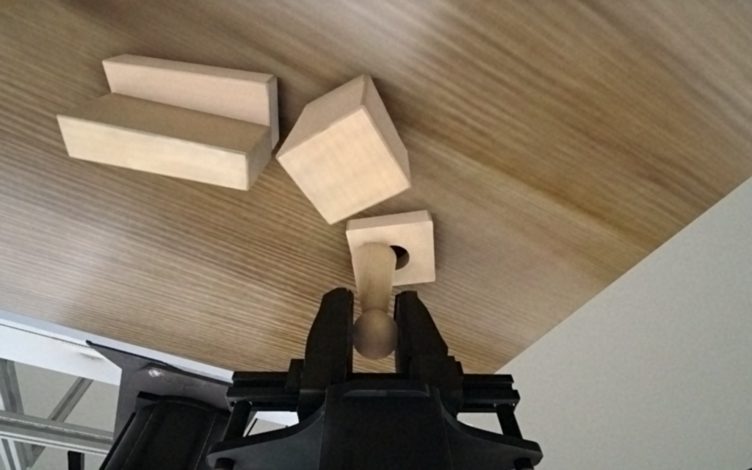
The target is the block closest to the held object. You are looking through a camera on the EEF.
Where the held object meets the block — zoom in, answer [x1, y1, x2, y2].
[240, 180, 490, 430]
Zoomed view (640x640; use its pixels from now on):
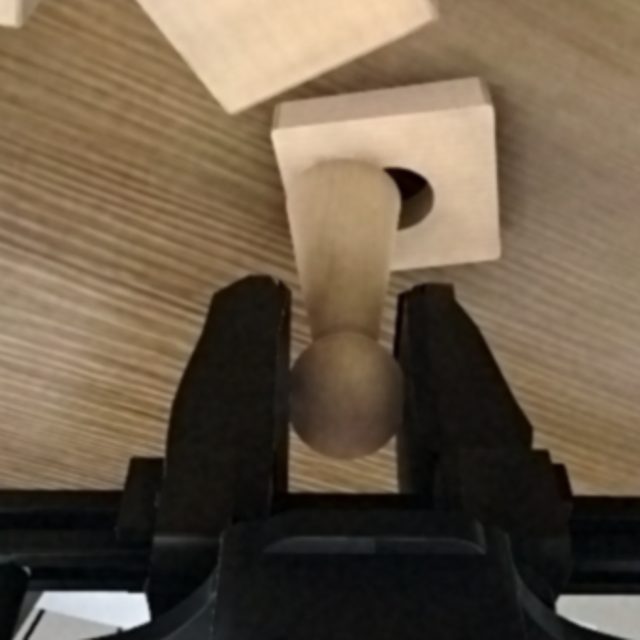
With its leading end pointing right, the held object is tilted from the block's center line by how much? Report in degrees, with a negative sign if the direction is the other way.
-1
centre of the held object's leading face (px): [343, 202]
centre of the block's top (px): [392, 198]
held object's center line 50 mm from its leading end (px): [345, 394]
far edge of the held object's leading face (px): [345, 244]
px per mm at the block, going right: 4.7
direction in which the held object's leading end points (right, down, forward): [-0.01, -0.59, 0.81]
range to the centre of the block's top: 18.7 cm
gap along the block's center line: 1.0 mm
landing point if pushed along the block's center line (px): [343, 199]
